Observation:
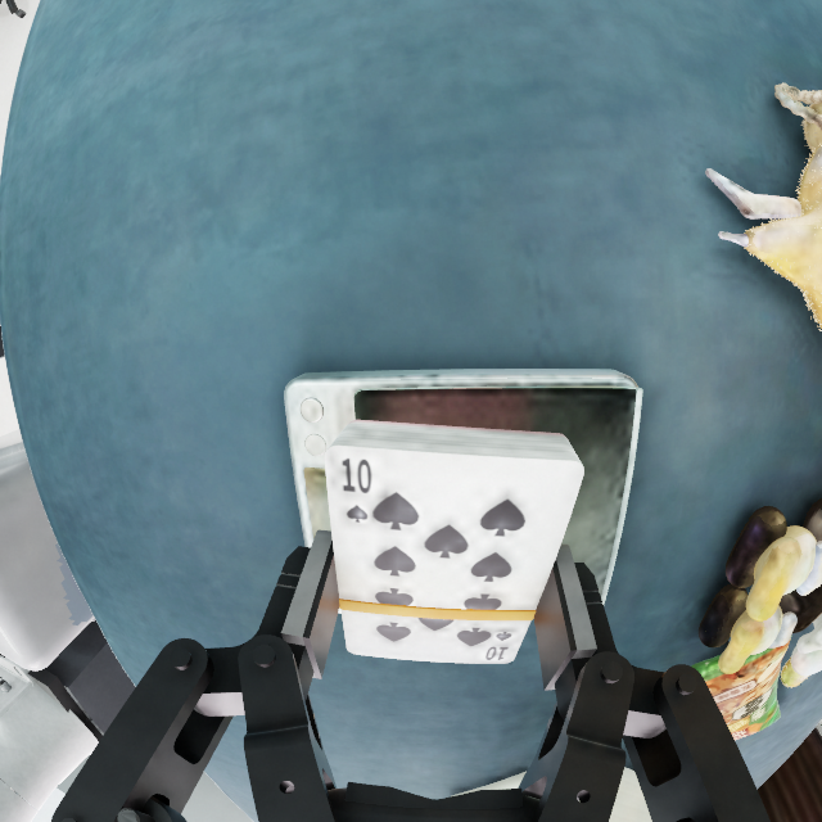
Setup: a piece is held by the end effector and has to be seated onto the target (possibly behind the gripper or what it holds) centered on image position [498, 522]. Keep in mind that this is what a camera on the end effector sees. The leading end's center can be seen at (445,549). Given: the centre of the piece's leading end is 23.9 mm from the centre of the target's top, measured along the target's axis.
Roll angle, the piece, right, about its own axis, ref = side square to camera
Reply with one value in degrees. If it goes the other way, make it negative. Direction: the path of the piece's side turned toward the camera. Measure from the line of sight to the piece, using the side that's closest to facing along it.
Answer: 4.4

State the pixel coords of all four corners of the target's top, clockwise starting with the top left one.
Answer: (352,391), (642,389), (601,611), (373,616)

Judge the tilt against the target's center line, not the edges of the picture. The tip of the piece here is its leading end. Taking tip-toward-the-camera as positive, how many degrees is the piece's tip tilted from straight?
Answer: 11.1 degrees

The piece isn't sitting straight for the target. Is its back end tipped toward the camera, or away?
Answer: Away

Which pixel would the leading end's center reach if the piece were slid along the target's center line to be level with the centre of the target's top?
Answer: (446,512)

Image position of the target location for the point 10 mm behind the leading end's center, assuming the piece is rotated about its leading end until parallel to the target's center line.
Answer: (444,569)

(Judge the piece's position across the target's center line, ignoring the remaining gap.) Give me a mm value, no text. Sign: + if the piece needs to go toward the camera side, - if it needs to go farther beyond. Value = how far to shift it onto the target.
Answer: -6.4

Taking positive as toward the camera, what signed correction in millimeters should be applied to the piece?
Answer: -6.4 mm

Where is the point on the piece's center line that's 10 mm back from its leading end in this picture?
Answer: (444,574)

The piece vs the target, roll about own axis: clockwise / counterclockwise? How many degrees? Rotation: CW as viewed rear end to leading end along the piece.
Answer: 5.0° clockwise

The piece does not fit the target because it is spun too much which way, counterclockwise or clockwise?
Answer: clockwise

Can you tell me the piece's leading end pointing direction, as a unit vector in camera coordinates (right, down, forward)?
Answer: [0.08, -0.44, 0.89]

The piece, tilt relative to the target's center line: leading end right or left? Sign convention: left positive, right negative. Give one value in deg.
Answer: -1.0

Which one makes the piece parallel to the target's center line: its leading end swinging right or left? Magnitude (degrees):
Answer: 1.0° left
